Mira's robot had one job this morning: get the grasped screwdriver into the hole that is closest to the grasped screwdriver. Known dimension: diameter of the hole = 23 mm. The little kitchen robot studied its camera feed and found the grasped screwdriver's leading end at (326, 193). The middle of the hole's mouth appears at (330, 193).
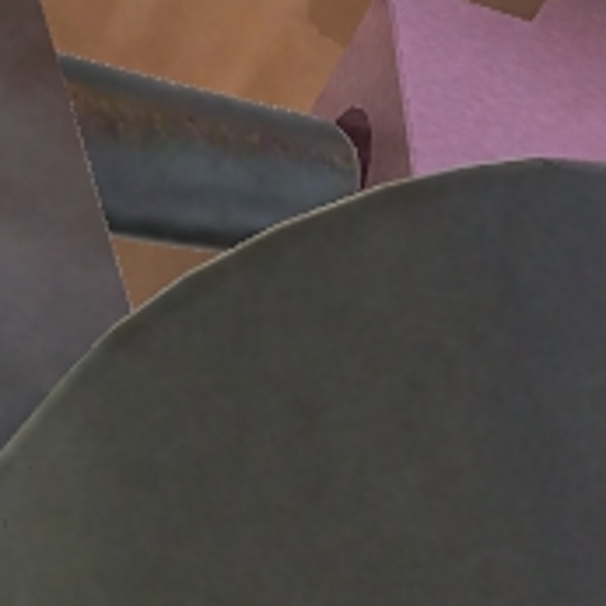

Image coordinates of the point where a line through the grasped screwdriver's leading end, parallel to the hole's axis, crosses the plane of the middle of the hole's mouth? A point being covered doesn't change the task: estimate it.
(341, 197)

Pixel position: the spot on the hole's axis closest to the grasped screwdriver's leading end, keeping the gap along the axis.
(316, 189)

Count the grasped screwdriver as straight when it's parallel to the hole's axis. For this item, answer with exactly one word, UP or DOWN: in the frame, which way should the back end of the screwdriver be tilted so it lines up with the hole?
UP

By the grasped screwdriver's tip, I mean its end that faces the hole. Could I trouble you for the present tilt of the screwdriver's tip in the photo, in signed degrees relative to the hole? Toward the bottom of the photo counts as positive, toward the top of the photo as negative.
-5.0°

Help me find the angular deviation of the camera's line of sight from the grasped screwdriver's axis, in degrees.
55.5

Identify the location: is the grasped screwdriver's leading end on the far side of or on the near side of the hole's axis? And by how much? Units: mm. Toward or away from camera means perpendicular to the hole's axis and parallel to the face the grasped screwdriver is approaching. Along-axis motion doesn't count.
4.3 mm to the near side

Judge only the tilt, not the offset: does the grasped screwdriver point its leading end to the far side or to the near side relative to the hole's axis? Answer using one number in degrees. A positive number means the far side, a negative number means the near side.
16.1

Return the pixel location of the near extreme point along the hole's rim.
(361, 202)

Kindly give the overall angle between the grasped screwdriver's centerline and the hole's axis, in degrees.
16.9
